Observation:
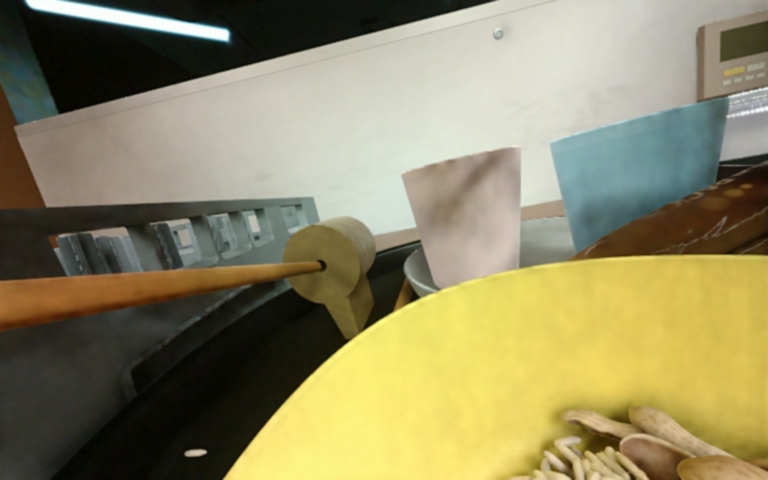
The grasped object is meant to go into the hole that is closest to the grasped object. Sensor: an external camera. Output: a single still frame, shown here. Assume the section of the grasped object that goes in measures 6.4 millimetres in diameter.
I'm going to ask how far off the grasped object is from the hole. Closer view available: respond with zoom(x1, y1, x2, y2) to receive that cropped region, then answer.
zoom(270, 220, 370, 320)
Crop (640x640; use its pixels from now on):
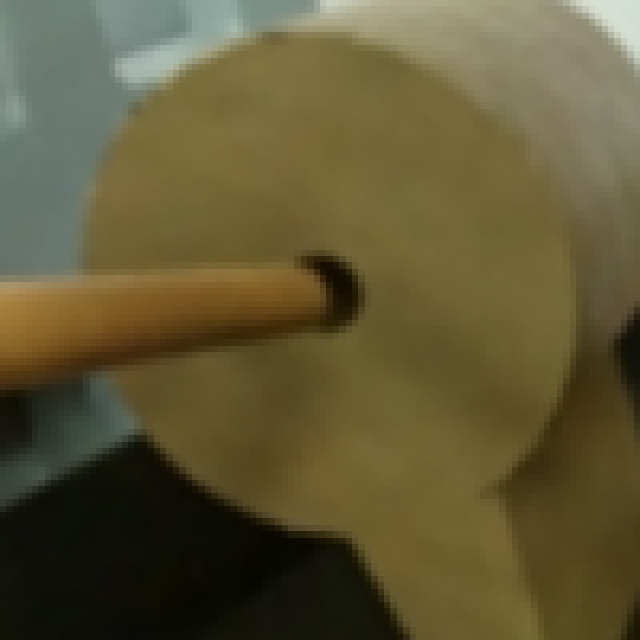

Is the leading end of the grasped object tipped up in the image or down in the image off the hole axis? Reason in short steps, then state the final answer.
Leading end at [301, 299]
20 mm back along its center line: [169, 315]
If it were straight, that would be at [185, 384]
The difference has a component of 65.1 px up in the image
At about 13.42 px/mm, that's 65.1 / 13.42 = 4.9 mm
Its rear end leans asin(4.9 / 20) = 14° that way, so its leading end points down in the image
=> Down

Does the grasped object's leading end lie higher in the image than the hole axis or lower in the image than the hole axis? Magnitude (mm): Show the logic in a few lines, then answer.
Leading end at [301, 299], hole at [323, 293]
Gap along the axis ≈ 6.7 mm
Pushed straight in, it lands at [333, 275]
Its miss has a component of 18.7 px up in the image
Scale that way ≈ 11.05 px/mm
Offset = 18.7 / 11.05 = 1.7 mm
=> Higher, 1.7 mm

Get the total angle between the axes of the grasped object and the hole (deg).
14°
